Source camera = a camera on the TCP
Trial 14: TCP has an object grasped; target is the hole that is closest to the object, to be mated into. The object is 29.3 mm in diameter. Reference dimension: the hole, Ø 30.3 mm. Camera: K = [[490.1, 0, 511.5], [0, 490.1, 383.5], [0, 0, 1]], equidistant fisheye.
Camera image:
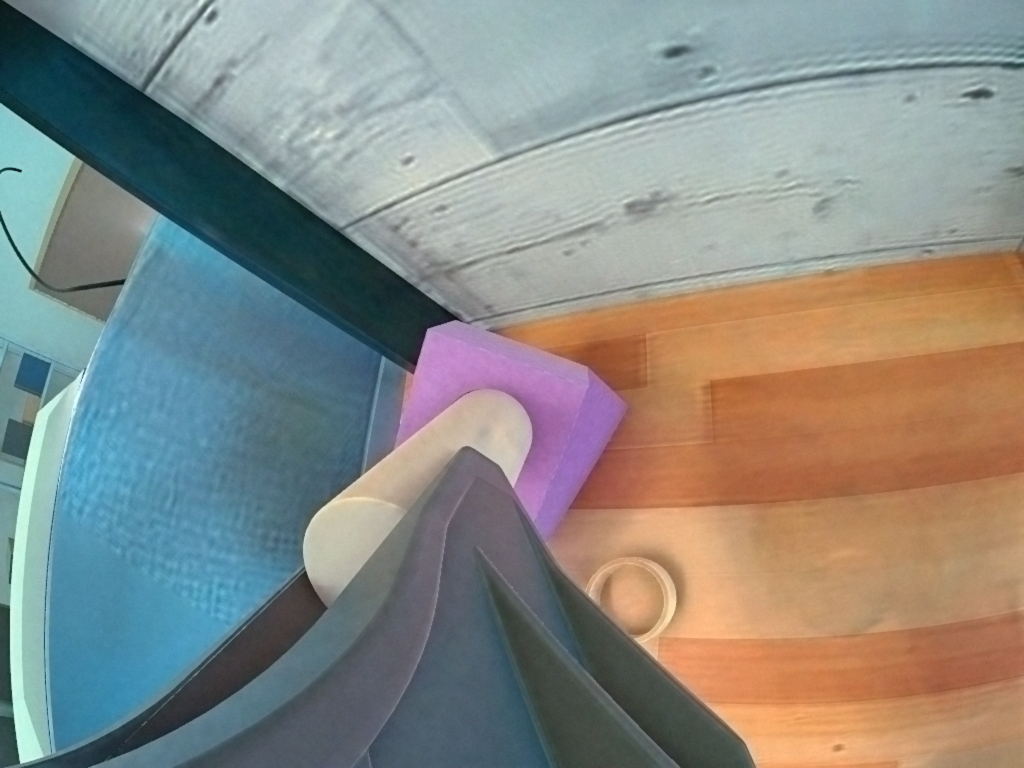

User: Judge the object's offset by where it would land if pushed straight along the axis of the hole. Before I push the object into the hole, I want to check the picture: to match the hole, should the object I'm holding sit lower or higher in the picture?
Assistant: lower
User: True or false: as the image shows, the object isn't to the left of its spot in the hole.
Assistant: True
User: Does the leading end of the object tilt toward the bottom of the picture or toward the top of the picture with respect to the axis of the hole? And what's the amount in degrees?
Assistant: down, 1 deg
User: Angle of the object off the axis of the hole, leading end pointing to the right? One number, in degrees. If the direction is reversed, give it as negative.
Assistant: 1
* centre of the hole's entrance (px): x=486, y=432
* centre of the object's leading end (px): x=488, y=431
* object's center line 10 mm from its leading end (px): x=482, y=440
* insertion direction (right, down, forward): [0.14, -0.20, 0.97]
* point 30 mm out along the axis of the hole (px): x=465, y=464
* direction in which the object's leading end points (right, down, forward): [0.16, -0.18, 0.97]
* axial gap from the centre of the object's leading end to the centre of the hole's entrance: 2.0 mm
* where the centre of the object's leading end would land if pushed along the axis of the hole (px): x=489, y=430
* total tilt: 2 deg
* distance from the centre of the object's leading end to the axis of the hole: 1.7 mm
